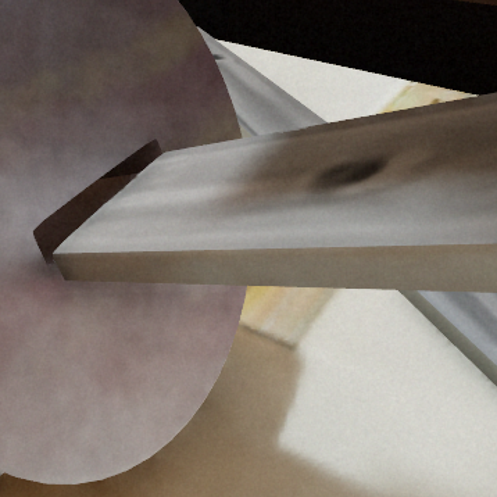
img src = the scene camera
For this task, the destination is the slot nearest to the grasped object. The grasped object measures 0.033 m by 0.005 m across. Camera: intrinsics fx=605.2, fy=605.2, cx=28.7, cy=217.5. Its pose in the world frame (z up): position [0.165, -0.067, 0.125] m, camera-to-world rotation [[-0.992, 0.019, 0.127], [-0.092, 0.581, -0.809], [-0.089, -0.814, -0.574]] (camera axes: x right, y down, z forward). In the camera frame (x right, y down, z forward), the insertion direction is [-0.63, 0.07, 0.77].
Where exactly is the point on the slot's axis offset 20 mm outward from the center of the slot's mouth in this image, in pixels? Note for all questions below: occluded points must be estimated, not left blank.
[211, 181]
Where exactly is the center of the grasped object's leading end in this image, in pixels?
[119, 209]
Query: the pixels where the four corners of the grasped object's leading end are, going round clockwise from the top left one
[50, 252], [164, 149], [175, 174], [64, 280]
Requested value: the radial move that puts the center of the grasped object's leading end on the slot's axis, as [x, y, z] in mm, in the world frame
[0.9, -0.7, 2.4]
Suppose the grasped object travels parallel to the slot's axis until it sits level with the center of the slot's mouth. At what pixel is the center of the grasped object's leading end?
[112, 210]
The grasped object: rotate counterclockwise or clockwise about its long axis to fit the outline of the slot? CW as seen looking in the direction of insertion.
clockwise
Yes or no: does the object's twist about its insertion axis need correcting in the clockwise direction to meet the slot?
Yes
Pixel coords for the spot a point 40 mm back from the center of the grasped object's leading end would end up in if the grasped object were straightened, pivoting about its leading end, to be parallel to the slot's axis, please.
[381, 181]
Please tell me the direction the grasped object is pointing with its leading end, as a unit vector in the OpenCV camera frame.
[-0.63, 0.06, 0.77]
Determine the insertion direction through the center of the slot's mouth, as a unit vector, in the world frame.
[0.73, -0.52, -0.44]
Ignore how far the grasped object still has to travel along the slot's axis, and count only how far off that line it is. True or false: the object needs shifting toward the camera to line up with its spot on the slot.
True
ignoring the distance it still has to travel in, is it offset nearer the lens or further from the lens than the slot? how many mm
further from the lens, 1.0 mm
